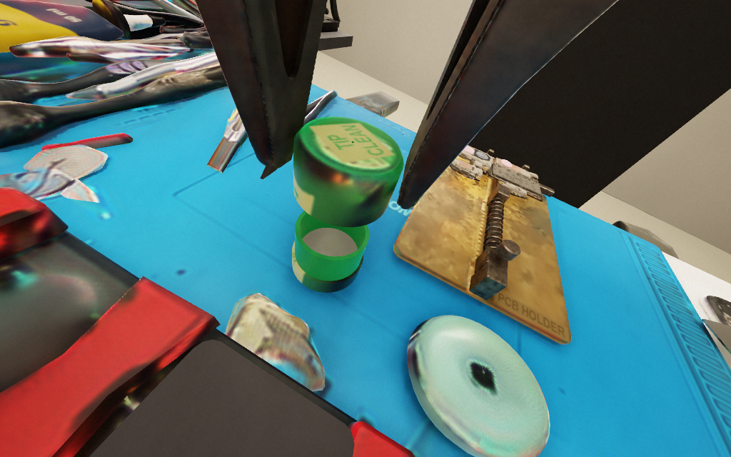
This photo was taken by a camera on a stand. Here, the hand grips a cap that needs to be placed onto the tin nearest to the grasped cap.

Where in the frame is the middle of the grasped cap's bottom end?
(342, 190)

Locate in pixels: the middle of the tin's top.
(333, 228)

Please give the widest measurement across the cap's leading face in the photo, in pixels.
96 px

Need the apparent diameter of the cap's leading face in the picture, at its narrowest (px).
63 px

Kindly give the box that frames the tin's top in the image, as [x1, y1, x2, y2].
[295, 203, 369, 260]

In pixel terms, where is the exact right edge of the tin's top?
(369, 236)

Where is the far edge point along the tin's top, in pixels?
(338, 203)

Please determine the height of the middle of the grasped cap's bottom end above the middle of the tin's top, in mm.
15.3 mm

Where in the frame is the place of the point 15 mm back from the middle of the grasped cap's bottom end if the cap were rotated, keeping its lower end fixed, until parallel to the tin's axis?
(351, 148)

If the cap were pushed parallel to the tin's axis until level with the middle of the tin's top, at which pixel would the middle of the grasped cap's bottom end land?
(336, 222)

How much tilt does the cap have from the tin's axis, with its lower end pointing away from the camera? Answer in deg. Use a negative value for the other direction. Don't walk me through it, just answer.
+1

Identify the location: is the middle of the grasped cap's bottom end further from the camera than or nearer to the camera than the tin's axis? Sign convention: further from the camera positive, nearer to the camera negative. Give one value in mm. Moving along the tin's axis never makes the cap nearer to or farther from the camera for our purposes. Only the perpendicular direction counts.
+3.1

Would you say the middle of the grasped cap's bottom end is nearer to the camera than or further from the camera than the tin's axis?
further
